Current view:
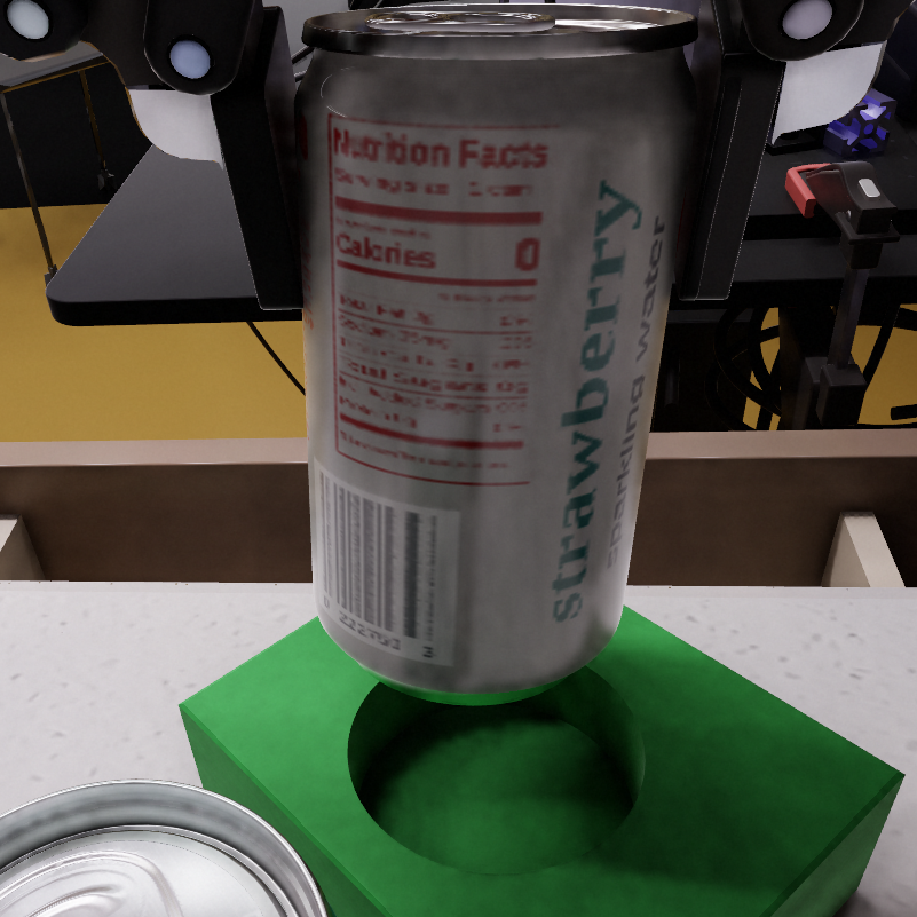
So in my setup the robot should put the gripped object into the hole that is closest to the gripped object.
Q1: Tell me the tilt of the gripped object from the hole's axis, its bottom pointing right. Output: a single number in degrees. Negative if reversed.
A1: -4

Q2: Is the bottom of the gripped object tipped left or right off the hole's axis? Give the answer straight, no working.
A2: Left

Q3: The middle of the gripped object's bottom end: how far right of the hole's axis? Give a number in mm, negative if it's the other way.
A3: -5.4

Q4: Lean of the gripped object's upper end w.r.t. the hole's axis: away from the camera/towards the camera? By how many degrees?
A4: Away, 9 degrees

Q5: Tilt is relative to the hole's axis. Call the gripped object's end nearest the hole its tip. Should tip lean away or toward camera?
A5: away

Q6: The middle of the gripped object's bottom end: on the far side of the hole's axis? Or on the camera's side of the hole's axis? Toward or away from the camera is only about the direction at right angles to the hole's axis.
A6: Far side

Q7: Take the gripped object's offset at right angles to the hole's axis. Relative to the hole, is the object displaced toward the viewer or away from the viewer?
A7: Away from the viewer

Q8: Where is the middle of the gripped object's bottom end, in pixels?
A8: (463, 630)

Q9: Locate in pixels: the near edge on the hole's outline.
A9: (496, 874)

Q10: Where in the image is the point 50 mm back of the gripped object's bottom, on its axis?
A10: (476, 386)

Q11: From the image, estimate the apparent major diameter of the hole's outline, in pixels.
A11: 297 px

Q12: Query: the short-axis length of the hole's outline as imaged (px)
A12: 233 px

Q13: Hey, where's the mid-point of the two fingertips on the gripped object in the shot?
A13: (487, 285)

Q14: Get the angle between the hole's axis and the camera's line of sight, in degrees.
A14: 39 degrees

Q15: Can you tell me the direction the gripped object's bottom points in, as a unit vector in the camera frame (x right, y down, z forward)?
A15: [0.02, 0.85, 0.53]

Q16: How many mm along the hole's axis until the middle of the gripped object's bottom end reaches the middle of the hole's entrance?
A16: 23.4 mm

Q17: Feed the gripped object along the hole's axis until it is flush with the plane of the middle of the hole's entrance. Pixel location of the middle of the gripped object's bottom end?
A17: (465, 710)

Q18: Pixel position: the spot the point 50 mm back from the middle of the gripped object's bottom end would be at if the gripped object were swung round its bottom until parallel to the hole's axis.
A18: (457, 409)
